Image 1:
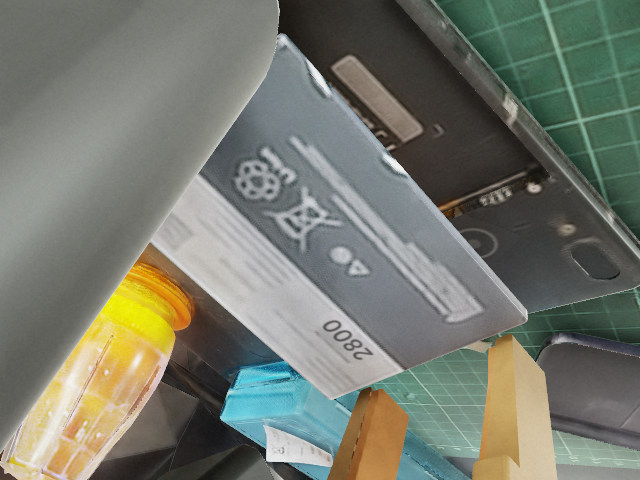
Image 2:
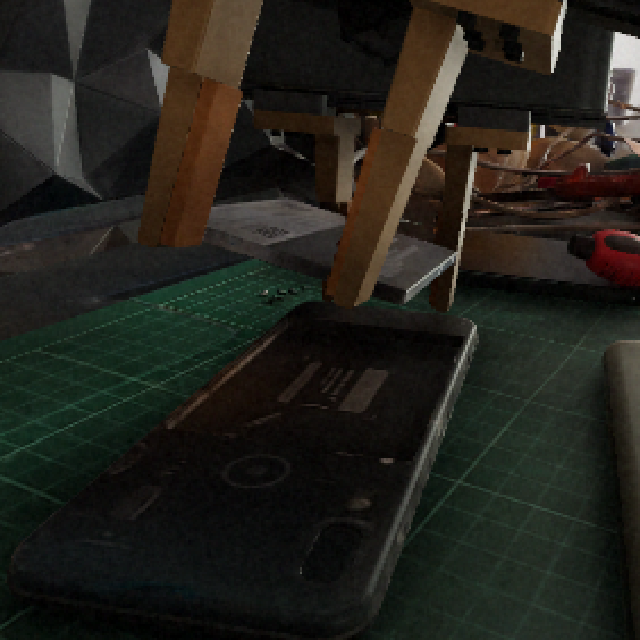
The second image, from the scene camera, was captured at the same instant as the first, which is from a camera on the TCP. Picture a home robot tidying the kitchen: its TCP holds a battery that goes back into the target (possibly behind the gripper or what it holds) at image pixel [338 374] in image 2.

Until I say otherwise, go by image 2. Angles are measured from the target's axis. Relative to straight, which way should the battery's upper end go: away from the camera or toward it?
Its upper end should go toward the camera.

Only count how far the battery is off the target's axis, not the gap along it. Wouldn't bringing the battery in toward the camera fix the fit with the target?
No

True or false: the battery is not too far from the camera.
True

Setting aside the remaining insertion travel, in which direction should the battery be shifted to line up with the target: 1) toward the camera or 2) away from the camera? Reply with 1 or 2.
2

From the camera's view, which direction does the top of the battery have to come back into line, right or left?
Left

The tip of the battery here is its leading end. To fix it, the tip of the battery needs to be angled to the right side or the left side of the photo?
It needs to be angled to the right side.

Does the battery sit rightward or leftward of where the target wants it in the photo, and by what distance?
Leftward, 2.7 mm

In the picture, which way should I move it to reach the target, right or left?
right

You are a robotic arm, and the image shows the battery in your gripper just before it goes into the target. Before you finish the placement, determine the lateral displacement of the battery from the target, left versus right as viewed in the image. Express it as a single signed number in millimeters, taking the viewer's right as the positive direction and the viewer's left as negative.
-2.7 mm
